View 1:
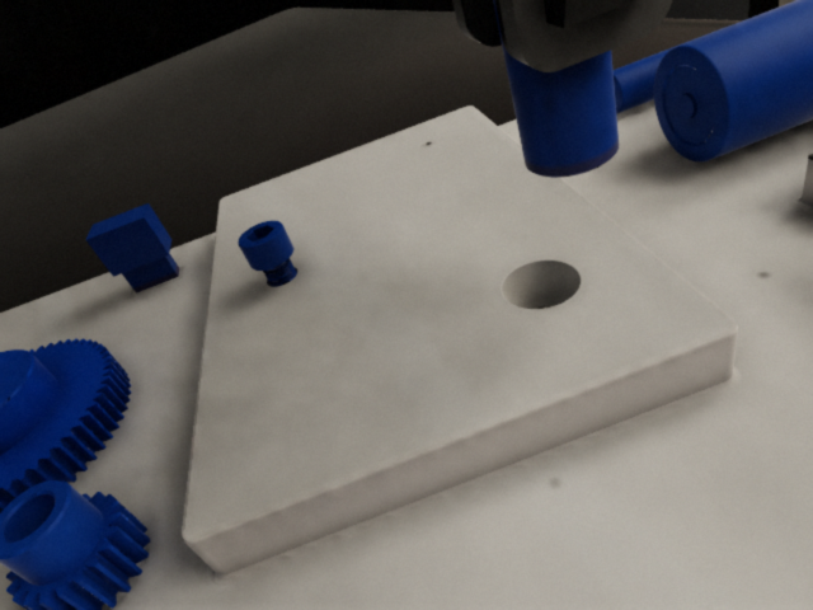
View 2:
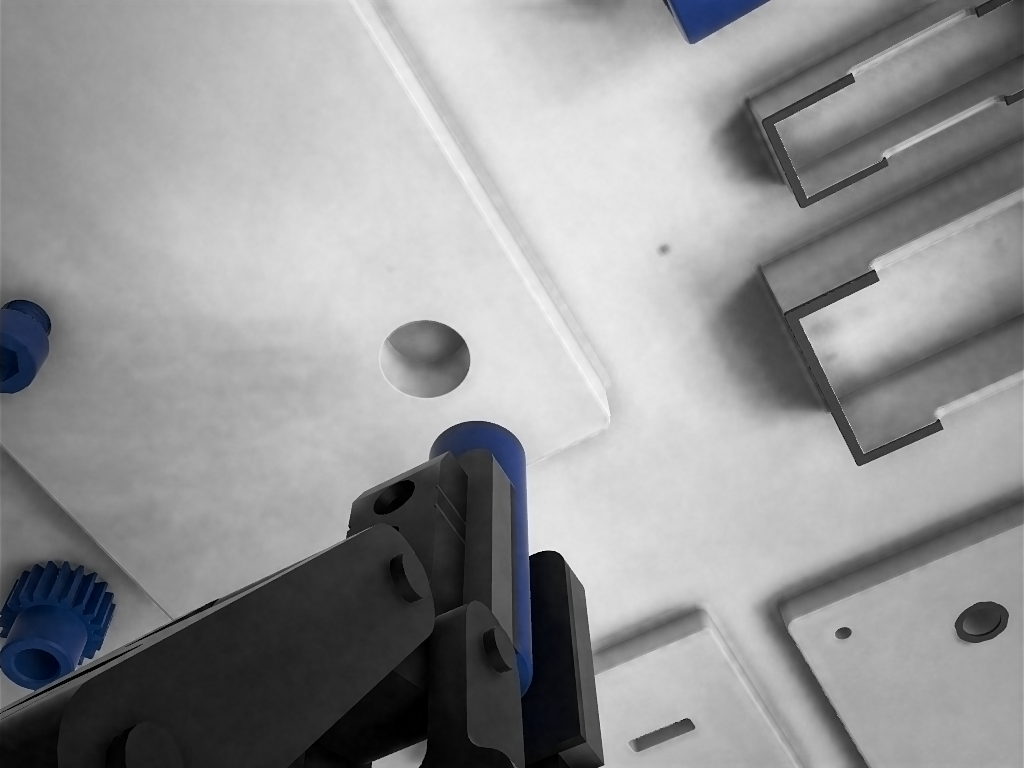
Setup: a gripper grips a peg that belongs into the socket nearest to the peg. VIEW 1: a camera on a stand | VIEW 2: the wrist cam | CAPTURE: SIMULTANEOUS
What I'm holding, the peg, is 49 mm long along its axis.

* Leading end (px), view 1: [571, 155]
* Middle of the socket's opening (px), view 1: [540, 283]
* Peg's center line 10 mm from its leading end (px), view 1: [563, 101]
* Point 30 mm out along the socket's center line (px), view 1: [519, 159]
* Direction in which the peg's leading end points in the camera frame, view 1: [0.30, 0.75, 0.58]
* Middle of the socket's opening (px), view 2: [425, 360]
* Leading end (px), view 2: [477, 459]
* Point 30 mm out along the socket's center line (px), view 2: [420, 451]
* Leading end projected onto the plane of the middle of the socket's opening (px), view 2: [475, 367]
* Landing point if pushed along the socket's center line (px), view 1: [584, 286]
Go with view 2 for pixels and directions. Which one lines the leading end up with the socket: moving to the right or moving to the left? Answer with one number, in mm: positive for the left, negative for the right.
+10
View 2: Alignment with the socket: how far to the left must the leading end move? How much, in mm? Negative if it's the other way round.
+10
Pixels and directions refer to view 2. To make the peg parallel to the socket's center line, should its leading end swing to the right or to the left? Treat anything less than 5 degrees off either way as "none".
none
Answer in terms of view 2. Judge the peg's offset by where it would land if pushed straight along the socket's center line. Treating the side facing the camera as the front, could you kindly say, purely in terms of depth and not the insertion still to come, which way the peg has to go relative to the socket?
Toward the front
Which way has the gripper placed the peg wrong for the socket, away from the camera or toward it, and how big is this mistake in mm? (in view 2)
Away from the camera, 1 mm.
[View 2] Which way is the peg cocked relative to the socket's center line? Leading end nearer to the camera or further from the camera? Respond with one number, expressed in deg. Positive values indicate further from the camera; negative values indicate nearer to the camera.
0
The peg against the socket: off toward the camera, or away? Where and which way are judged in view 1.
toward the camera
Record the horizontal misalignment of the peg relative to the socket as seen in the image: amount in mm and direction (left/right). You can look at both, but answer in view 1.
9 mm right
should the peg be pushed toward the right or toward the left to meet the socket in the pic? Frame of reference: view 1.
toward the left
